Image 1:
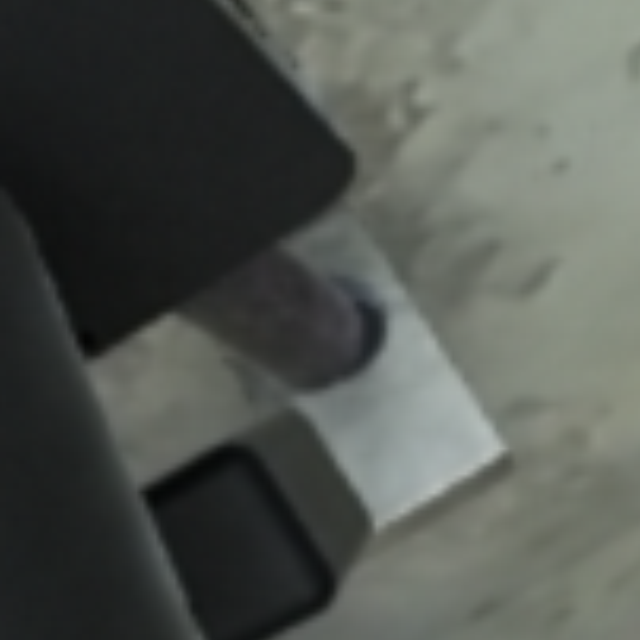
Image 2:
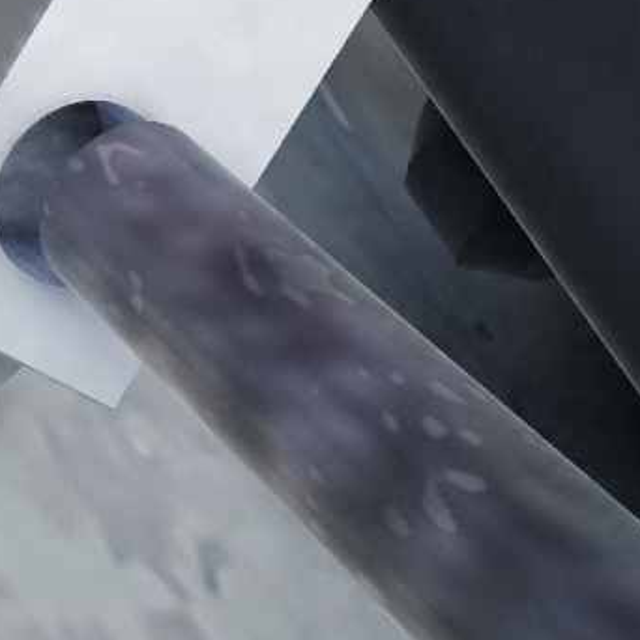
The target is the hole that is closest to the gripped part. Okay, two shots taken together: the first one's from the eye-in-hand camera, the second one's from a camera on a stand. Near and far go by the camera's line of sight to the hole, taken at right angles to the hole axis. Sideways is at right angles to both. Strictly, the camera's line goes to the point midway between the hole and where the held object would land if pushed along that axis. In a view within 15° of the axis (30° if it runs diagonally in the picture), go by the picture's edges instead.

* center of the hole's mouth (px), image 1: [328, 328]
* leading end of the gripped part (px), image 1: [311, 341]
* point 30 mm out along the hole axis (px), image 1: [300, 287]
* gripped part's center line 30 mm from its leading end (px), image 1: [260, 299]
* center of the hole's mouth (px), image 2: [82, 195]
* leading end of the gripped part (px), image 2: [121, 205]
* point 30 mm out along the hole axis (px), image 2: [192, 273]
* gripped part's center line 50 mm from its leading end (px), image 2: [332, 404]
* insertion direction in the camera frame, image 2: [-0.43, -0.38, 0.82]
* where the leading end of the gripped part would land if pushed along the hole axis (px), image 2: [113, 199]
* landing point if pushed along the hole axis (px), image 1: [313, 344]

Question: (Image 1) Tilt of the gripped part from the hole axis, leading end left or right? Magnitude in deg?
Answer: right, 9.4°

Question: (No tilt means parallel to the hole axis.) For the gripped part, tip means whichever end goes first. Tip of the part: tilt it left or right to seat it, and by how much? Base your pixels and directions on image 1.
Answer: Left by 9.4°

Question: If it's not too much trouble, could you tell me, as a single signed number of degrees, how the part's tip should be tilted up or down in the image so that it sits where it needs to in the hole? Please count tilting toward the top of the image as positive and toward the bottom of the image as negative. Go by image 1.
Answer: +2.9°

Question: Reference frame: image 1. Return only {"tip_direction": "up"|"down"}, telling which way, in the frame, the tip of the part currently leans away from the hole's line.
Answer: {"tip_direction": "down"}

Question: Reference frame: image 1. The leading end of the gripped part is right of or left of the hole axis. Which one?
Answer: left

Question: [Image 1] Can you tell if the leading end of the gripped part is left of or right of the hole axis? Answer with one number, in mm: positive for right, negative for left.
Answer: -4

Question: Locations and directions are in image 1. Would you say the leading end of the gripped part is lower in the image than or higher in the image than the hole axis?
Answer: lower

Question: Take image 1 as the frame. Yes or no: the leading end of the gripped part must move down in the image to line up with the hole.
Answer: no
